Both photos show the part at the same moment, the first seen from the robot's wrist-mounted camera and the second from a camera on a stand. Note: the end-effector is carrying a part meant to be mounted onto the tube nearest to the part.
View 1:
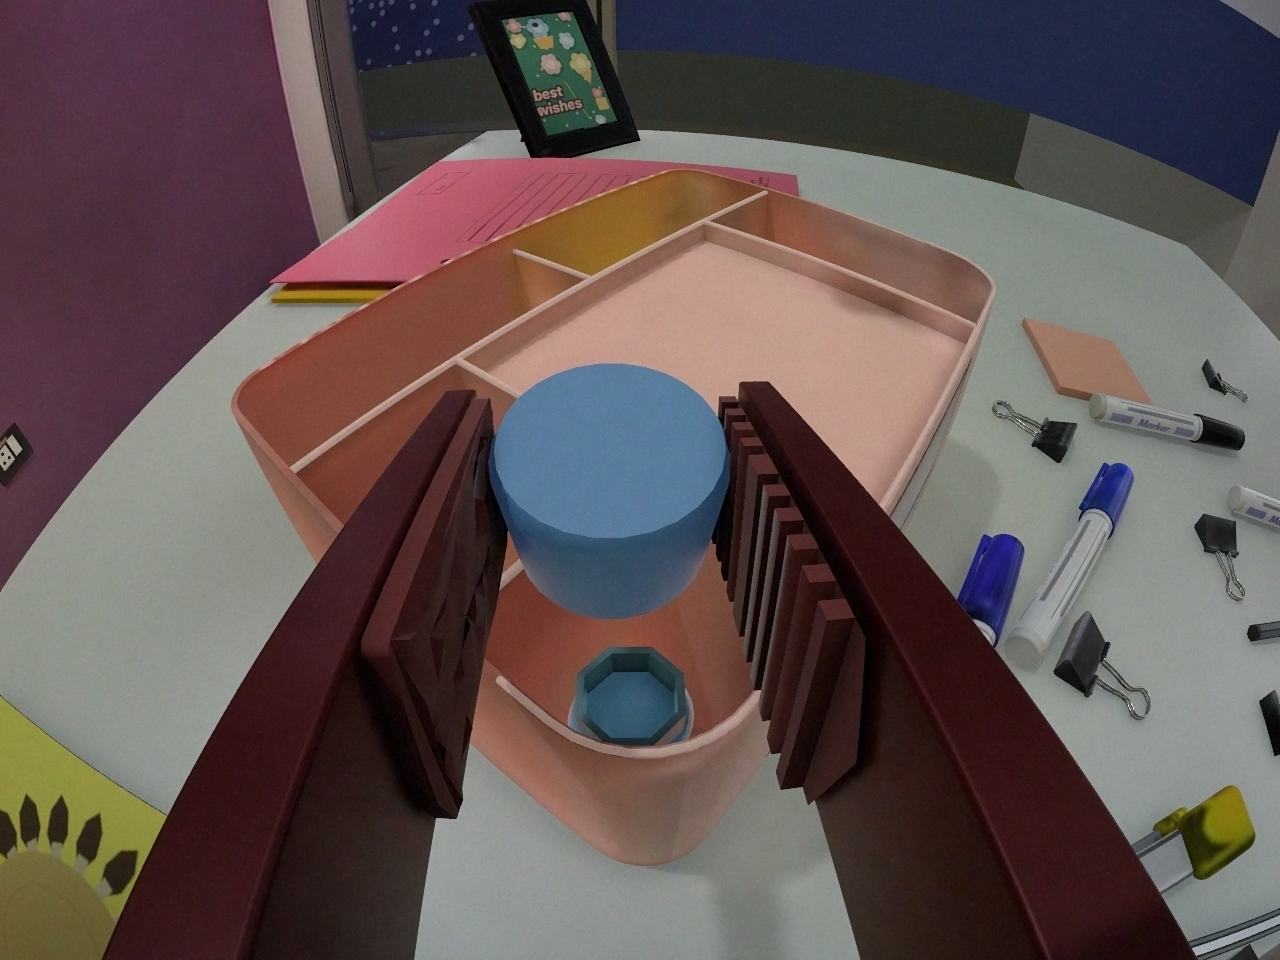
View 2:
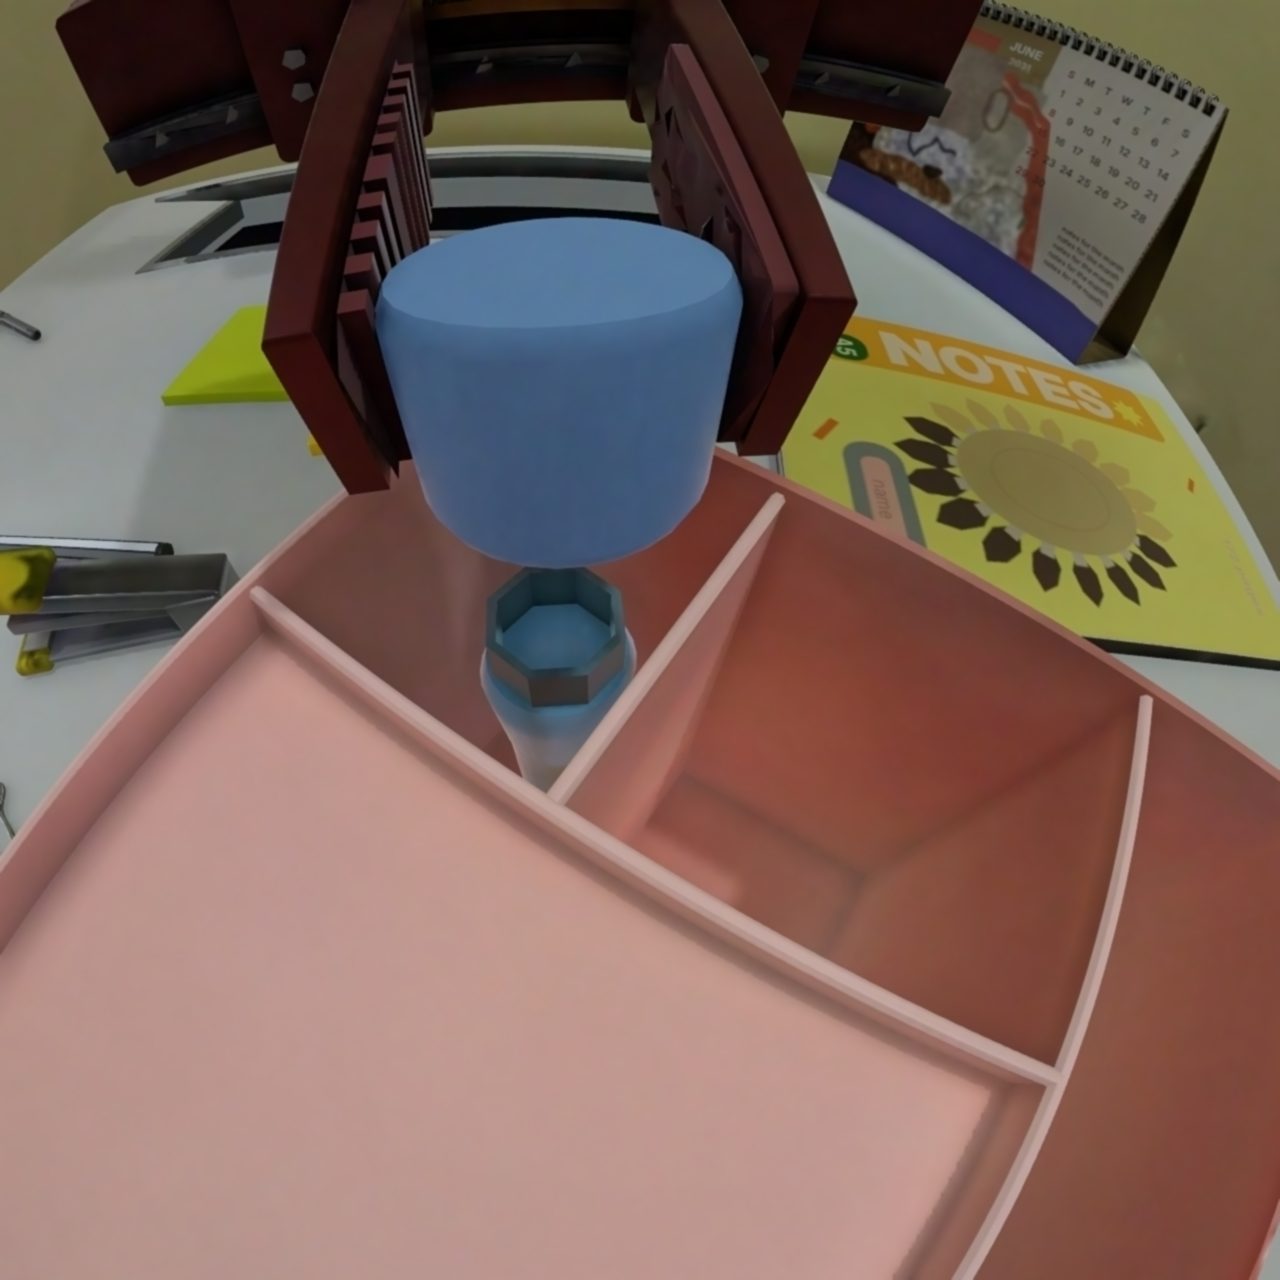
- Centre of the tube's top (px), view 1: (630, 694)
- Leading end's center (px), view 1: (612, 540)
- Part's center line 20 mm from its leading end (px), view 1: (609, 445)
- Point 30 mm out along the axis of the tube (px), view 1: (627, 605)
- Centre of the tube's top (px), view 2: (554, 617)
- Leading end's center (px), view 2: (566, 477)
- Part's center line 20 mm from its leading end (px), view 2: (556, 271)
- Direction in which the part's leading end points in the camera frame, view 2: [-0.03, 0.63, 0.78]
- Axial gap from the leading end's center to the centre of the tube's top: 33.9 mm
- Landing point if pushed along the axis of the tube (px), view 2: (572, 666)
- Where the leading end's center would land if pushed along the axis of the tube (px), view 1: (618, 653)

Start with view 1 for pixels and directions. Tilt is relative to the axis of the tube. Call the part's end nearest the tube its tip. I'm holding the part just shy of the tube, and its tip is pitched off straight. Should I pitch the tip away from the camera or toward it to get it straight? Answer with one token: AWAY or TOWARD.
TOWARD

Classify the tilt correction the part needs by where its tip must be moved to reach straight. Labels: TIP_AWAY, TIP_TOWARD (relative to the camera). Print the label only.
TIP_TOWARD

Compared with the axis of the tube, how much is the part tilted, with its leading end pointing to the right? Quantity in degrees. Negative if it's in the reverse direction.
-1

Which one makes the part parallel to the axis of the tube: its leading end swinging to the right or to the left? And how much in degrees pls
Right, 1 degree

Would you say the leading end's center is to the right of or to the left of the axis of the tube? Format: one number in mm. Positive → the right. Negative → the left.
-1.8

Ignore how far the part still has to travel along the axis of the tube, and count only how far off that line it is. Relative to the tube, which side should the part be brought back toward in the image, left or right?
Right

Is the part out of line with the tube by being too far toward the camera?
No

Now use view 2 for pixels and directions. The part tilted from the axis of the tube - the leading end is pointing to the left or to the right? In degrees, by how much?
Right, 1 degree

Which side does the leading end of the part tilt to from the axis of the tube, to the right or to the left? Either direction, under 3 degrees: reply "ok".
ok
